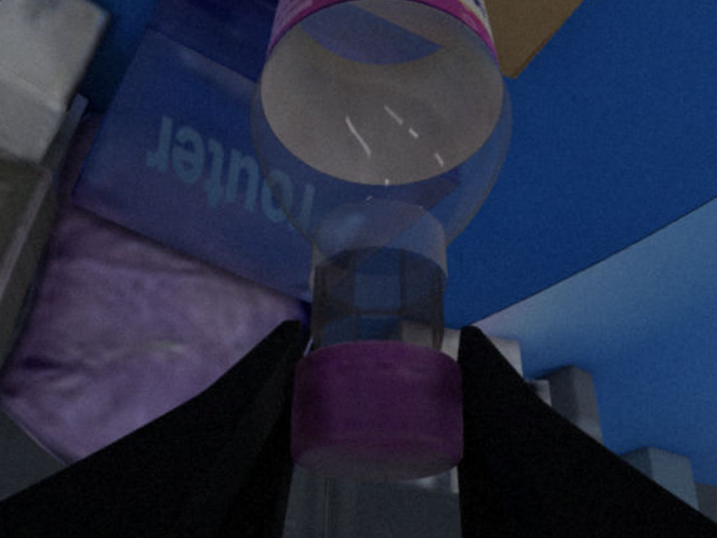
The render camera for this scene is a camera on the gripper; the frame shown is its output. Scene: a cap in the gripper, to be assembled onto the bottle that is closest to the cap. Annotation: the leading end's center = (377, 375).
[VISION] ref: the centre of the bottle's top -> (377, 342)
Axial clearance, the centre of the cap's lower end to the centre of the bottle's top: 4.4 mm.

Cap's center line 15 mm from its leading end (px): (376, 453)
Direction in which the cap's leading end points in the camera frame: [0.02, -0.68, 0.73]
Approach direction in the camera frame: [0.02, -0.68, 0.73]
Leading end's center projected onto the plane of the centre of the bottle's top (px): (378, 354)
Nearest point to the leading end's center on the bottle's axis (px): (377, 364)
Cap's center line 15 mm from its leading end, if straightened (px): (376, 453)

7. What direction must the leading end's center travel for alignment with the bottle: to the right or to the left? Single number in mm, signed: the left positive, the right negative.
0

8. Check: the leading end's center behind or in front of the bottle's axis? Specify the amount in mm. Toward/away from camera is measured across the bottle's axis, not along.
Behind, 5 mm
